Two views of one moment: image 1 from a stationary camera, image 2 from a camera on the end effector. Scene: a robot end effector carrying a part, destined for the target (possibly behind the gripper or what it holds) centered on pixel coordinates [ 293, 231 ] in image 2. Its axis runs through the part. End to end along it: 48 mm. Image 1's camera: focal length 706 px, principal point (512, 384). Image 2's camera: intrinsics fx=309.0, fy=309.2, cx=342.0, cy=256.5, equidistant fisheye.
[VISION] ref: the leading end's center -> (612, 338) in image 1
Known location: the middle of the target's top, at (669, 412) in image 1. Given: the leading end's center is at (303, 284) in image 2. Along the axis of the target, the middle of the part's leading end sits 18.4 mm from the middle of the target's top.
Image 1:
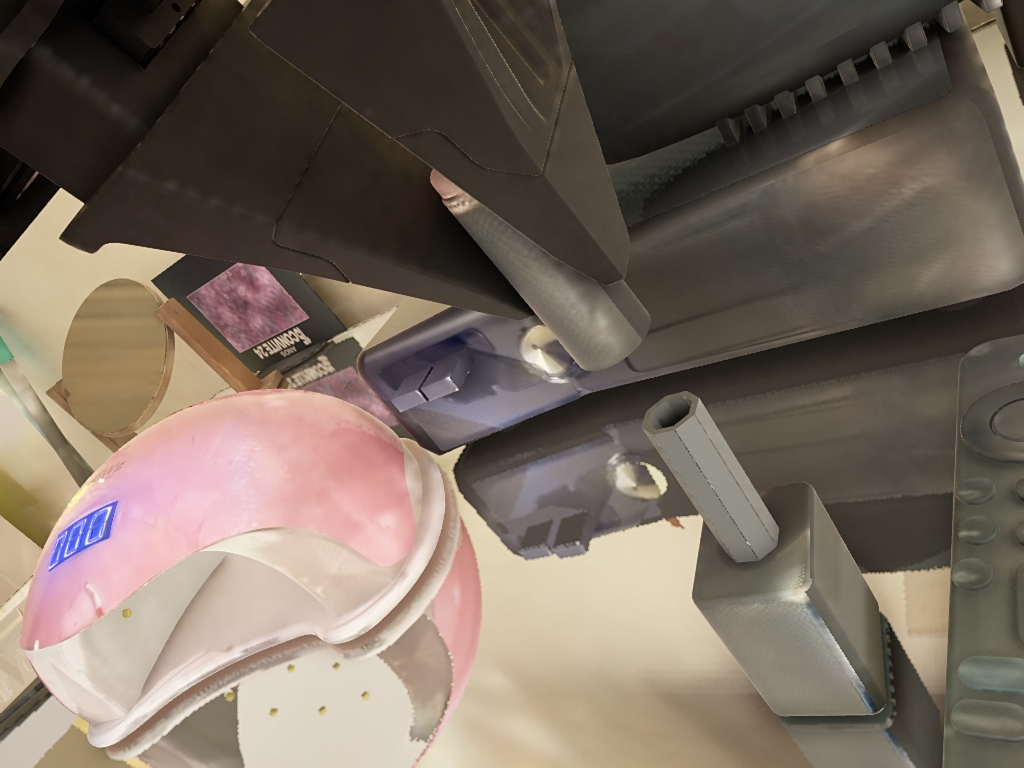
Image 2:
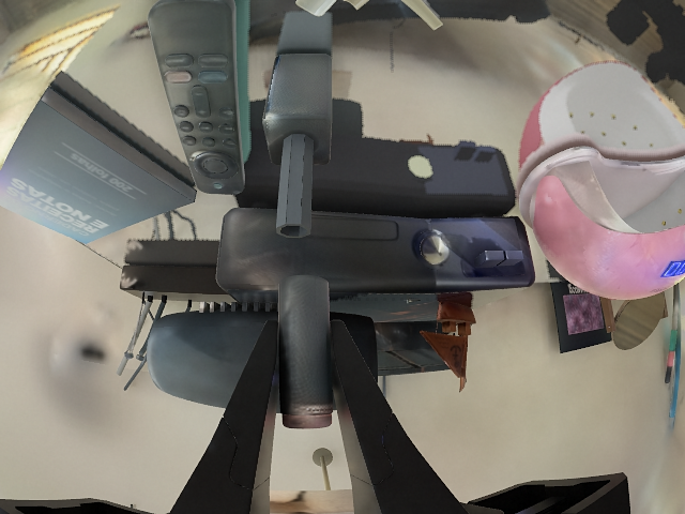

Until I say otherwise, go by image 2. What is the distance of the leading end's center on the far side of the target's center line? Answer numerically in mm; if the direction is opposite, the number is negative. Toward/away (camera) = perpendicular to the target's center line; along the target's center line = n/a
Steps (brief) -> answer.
Image 2: leading end at (303, 284), target at (293, 231)
Image 1: leading end at (612, 338), target at (669, 412)
Let g be the gap along the axis, d the offset away from image 2's camera, and s the offset to the right in image 2
s ≈ 4.0 mm
In image 2 it looks 18.1 mm out along the axis: 0.92 g + 0.4 d - 0.01 s = 18.1
In image 1 it looks -1.6 mm across the axis (right is positive): 0.54 d - 0.84 s = -1.6
Solving: g = 18.3 mm, d = 3.3 mm
Answer: +3.3

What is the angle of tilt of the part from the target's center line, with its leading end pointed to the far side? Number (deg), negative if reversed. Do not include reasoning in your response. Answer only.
+8

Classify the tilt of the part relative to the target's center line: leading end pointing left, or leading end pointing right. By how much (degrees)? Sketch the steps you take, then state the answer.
Leading end at (303, 284)
30 mm back along its center line: (305, 373)
If it were straight, that would be at (303, 373)
The difference has a component of 1.4 px right
At about 3.12 px/mm, that's 1.4 / 3.12 = 0.4 mm
Its rear end leans asin(0.4 / 30) = 1° that way, so its leading end points left
Answer: 1° left

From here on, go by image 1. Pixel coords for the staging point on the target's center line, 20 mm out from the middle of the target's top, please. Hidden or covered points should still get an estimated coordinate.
(621, 336)

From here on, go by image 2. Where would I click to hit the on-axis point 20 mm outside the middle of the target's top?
(291, 286)

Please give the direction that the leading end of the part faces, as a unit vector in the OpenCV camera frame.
[-0.06, -0.90, 0.44]

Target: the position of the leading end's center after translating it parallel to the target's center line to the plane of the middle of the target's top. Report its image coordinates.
(304, 235)

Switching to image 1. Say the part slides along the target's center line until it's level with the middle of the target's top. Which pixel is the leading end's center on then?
(656, 405)

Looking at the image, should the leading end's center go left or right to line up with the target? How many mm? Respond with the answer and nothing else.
1.5 mm right

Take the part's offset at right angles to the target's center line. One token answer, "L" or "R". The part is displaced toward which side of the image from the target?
L

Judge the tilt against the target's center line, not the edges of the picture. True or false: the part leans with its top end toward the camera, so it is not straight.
True

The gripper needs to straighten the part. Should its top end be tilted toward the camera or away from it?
away
